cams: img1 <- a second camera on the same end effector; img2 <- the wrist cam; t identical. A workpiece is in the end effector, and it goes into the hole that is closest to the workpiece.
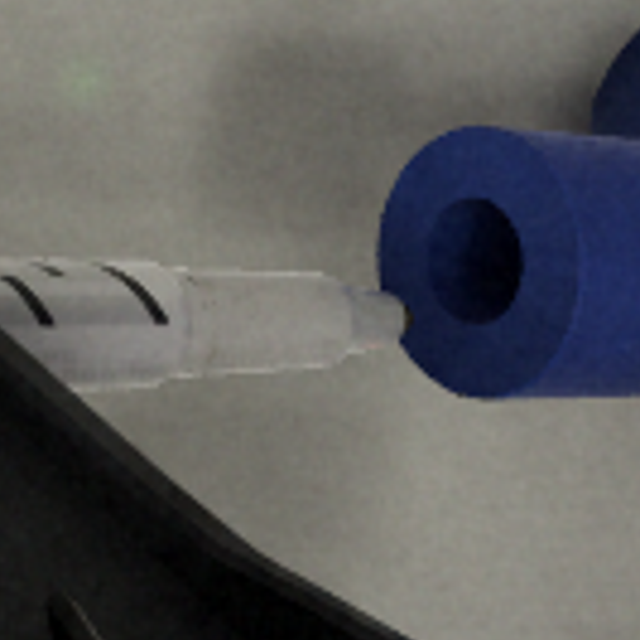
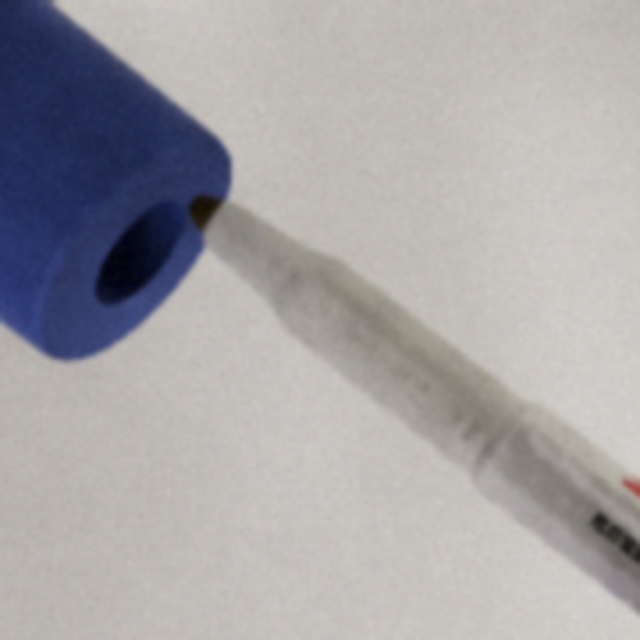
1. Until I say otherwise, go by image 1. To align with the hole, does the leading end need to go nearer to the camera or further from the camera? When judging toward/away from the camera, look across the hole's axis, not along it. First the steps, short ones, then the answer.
Image 1: leading end at [407, 317], hole at [473, 260]
Image 2: leading end at [193, 202], hole at [141, 253]
Let g be the gap along the axis, d the offset away from image 1's camera, and s the offset downward in image 1
s ≈ 5.2 mm
In image 1 it looks 6.1 mm out along the axis: 0.65 g + 0.76 d - 0.01 s = 6.1
In image 2 it looks 0.6 mm out along the axis: 0.94 g - 0.33 s = 0.6
Solving: g = 2.5 mm, d = 6.0 mm
Answer: Nearer

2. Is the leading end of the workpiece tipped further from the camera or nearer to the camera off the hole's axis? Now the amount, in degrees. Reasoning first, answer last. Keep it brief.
If it were straight, the workpiece would be seen about 42° from end-on
It's seen about 42° from end-on
Its back end leans 42 - 42 = 0°
Answer: 0 degrees

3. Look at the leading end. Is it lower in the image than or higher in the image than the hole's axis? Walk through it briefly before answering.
Leading end at [407, 317], hole at [473, 260]
Gap along the axis ≈ 2.4 mm
Pushed straight in, it lands at [424, 318]
Its miss has a component of 58.6 px toward the bottom of the picture
Scale that way ≈ 11.32 px/mm
Offset = 58.6 / 11.32 = 5.2 mm
Answer: Lower

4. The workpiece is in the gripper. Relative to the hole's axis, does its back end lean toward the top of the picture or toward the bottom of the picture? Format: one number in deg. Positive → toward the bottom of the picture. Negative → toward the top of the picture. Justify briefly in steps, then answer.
Leading end at [407, 317]
30 mm back along its center line: [162, 323]
If it were straight, that would be at [164, 315]
The difference has a component of 7.9 px toward the bottom of the picture
At about 12.46 px/mm, that's 7.9 / 12.46 = 0.6 mm
Its back end leans asin(0.6 / 30) = 1° that way, so its leading end points toward the top of the picture
Answer: 1

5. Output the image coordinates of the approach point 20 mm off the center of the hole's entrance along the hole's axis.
[319, 255]

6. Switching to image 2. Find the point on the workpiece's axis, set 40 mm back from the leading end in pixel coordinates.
[580, 501]

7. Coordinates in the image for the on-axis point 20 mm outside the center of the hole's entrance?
[338, 403]

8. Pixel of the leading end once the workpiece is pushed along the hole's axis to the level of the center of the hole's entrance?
[167, 181]
